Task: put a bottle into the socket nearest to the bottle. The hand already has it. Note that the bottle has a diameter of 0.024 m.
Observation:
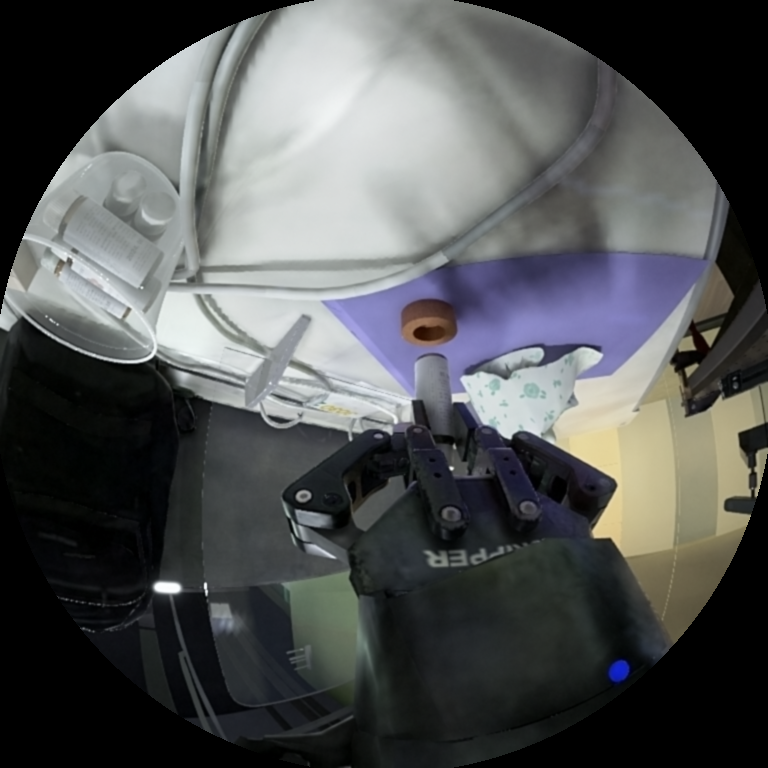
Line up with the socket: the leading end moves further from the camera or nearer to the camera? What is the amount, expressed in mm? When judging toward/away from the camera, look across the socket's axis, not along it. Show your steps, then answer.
Leading end at (431, 361), socket at (429, 333)
Gap along the axis ≈ 24.1 mm
Pushed straight in, it lands at (429, 331)
Its miss has a component of 1.4 px nearer to the camera
Scale that way ≈ 0.68 px/mm
Offset = 1.4 / 0.68 = 2.1 mm
So: 2.1 mm further
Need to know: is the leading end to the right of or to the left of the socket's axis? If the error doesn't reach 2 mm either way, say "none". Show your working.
Leading end at (431, 361), socket at (429, 333)
Gap along the axis ≈ 24.1 mm
Pushed straight in, it lands at (429, 331)
Its miss has a component of 0.3 px to the right
Scale that way ≈ 1.33 px/mm
Offset = 0.3 / 1.33 = 0.2 mm
So: none
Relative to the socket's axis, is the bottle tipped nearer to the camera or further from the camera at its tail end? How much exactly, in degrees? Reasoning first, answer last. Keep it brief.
If it were straight, the bottle would be seen about 65° from end-on
It's seen about 56° from end-on
Its tail end leans 65 - 56 = 9° nearer to the camera, so its leading end points further from the camera
So: 9 deg nearer
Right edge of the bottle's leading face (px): (447, 360)
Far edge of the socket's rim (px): (430, 341)
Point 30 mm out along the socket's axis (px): (431, 370)
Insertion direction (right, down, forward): [0.02, -0.94, 0.34]
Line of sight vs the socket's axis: 60 deg
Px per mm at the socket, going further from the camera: 0.7
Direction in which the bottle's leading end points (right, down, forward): [0.03, -0.88, 0.48]
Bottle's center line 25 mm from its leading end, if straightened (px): (433, 394)
